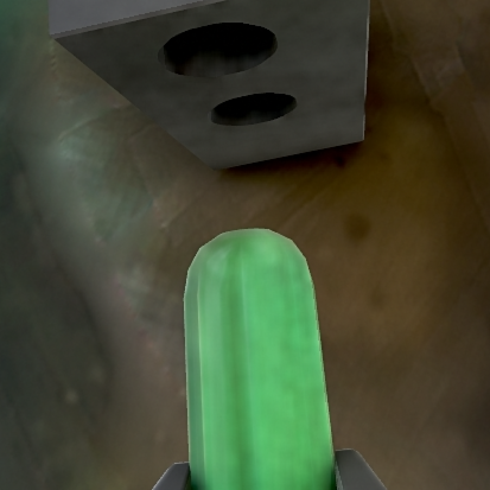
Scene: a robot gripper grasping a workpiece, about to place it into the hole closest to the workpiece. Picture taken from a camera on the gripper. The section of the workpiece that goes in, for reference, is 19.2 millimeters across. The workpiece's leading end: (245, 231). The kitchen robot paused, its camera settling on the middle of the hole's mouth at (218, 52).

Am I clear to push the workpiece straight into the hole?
Not yet. Swing the workpiece's back end 4 deg right and 2 deg to the far side, pivoting on its leading end. Move the workpiece 0.8 mm to the near side. Then slide it straight in.

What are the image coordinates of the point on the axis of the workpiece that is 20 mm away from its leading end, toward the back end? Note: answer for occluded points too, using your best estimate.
(255, 371)

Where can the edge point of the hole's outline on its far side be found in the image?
(222, 75)

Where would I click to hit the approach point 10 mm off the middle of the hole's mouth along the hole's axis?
(227, 106)

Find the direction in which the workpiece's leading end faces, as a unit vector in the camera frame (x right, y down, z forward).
[-0.10, -0.93, 0.37]

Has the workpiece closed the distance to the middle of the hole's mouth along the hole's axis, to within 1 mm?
no

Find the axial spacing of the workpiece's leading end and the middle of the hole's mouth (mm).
30.5

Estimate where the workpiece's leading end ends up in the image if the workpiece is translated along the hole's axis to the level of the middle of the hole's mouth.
(218, 54)

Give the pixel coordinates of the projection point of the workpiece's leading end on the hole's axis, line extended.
(245, 230)

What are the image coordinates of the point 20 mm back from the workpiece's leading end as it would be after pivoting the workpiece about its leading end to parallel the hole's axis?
(265, 369)
